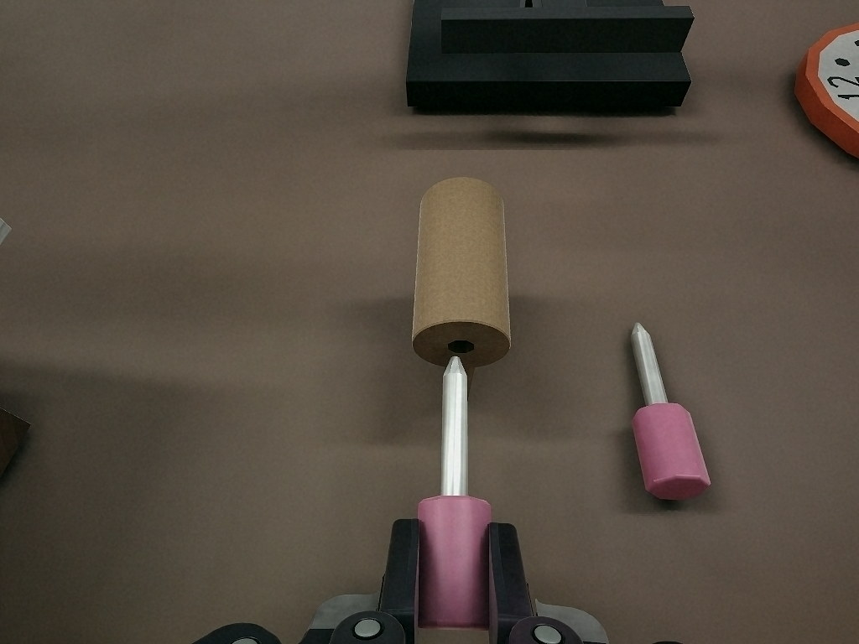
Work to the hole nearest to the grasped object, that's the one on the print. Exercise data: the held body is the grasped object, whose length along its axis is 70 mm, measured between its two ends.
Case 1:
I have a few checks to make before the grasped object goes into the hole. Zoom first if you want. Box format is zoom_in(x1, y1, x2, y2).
zoom_in(360, 300, 520, 460)
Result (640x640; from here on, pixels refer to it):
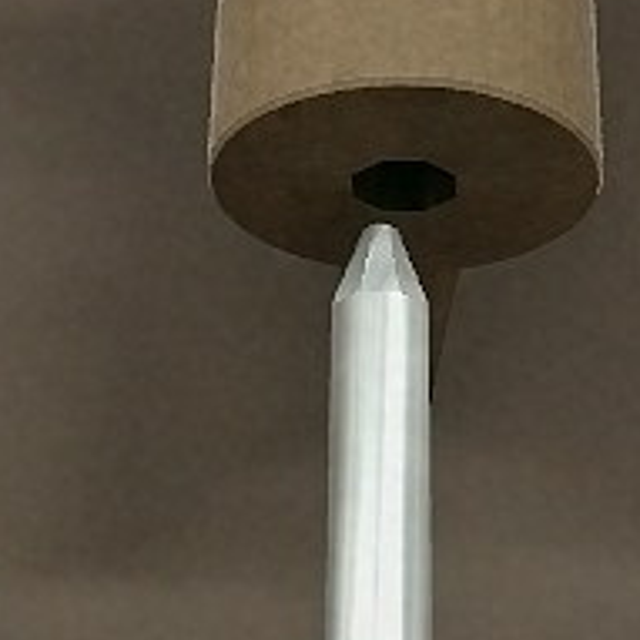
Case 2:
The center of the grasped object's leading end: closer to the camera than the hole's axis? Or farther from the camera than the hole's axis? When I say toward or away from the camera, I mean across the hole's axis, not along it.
Closer
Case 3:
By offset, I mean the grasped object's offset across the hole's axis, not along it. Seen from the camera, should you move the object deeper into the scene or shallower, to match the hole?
Deeper
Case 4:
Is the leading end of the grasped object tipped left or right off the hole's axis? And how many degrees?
0 degrees
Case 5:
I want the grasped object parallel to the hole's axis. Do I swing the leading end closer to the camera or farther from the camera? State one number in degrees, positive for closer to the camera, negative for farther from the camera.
1
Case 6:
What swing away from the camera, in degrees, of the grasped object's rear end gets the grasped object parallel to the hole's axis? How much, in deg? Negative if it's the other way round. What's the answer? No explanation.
1
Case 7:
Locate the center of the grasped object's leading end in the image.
[380, 228]
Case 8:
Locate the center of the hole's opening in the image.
[404, 186]
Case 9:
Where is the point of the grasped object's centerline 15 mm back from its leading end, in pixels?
[379, 415]
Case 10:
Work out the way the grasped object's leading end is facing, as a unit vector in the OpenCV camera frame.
[0.03, -0.85, 0.53]
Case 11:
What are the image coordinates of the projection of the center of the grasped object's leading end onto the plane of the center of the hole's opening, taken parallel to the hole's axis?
[381, 172]
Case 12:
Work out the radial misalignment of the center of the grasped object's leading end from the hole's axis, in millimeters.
2.8
